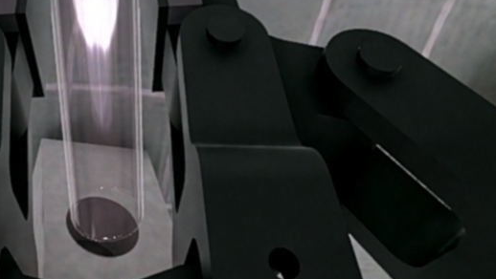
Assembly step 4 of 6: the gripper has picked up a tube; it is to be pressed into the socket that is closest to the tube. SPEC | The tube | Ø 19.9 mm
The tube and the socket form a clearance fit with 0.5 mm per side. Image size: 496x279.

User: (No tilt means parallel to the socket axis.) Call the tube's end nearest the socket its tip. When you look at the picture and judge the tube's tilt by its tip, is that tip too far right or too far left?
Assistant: The tip is too far right.
